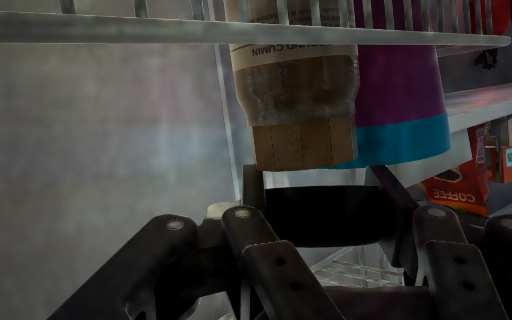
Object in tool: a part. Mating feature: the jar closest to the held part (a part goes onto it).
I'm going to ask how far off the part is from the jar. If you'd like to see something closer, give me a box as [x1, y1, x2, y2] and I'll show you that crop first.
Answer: [210, 90, 430, 310]
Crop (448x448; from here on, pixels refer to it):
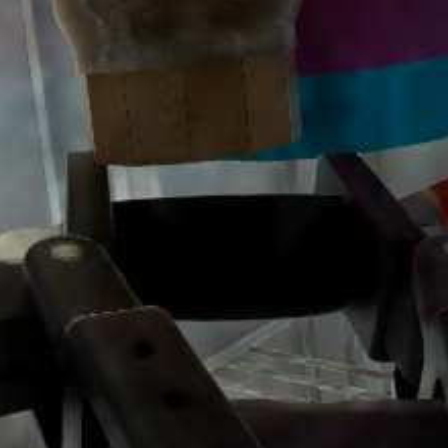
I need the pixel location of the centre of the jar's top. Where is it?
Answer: [195, 147]
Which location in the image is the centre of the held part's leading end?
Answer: [218, 200]
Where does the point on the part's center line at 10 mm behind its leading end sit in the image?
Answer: [220, 256]
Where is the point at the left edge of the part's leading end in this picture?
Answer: [98, 204]
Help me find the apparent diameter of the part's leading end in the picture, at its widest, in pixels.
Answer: 245
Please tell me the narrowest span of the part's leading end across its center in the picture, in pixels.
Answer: 11
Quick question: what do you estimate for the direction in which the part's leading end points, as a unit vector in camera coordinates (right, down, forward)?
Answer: [-0.03, -0.99, 0.11]
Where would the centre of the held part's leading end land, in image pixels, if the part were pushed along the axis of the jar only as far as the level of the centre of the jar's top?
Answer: [212, 145]
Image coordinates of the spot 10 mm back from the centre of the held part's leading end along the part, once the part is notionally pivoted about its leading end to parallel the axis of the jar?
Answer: [223, 254]
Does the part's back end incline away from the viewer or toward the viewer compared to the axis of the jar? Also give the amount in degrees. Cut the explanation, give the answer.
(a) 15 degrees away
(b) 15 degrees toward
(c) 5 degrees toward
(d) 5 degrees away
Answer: b
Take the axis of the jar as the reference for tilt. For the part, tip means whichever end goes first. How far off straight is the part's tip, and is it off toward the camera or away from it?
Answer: 15°, away from the camera
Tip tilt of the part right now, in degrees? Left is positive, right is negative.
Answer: -4°
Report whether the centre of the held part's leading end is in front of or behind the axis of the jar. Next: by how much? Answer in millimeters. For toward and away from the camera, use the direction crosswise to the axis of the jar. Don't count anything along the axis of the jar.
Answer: Unclear from this view: somewhere between 4.0 mm in front and 7.0 mm behind. I'd look again from closer, or from another side.
